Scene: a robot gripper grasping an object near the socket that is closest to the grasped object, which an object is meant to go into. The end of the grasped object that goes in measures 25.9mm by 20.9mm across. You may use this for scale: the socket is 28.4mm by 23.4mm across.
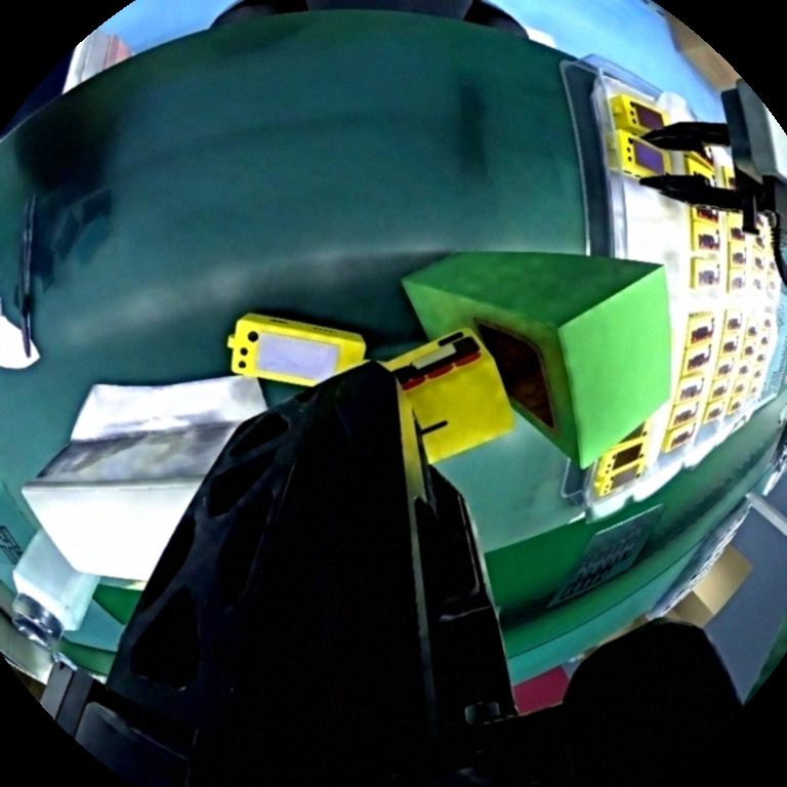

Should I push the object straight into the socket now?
Not yet. Swing the object's back end 6.0° down in the image and 10.8° towards the camera, pivoting on its leading end. Roll it 2.0° clockwise, as seen from its back end. Move the object 2.6 mm down in the image. Then push it straight in.
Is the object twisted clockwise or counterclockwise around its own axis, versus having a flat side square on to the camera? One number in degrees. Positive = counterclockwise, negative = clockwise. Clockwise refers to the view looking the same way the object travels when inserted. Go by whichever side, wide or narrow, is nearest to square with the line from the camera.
-27.9
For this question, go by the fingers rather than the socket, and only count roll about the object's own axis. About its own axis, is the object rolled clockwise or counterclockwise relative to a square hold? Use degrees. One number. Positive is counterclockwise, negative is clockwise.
-0.5
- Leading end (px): (493, 372)
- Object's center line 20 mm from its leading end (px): (421, 403)
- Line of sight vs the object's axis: 84.2°
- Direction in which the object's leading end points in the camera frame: [0.90, -0.39, -0.20]
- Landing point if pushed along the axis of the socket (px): (509, 362)
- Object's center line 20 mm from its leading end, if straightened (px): (424, 410)
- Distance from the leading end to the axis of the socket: 2.6 mm
